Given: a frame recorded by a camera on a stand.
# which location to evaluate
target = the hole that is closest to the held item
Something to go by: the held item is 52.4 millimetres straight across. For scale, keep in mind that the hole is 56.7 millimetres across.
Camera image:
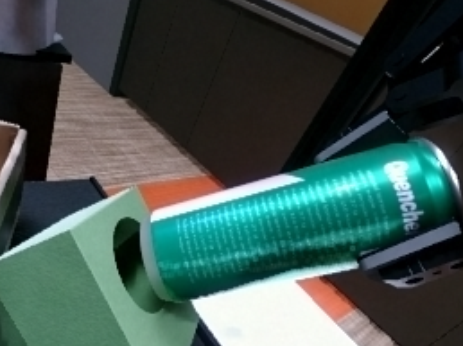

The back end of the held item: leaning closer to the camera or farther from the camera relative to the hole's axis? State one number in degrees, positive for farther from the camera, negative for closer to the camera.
8
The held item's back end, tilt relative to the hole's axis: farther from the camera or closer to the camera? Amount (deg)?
8° farther
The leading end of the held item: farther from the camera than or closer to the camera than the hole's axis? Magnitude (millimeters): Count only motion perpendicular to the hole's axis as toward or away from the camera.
Can't tell exactly from this view: probably between 2 mm closer and 8 mm farther. I'd look again from closer, or from another side.
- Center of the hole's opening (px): x=142, y=263
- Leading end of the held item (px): x=155, y=258
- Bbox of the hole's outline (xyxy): [112, 217, 166, 313]
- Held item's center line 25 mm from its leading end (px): x=198, y=248
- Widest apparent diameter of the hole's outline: 101 px
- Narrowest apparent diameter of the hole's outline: 45 px
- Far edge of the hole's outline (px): x=161, y=257
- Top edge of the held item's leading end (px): x=144, y=218
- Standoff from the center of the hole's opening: 9 mm
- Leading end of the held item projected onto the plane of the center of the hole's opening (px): x=142, y=263
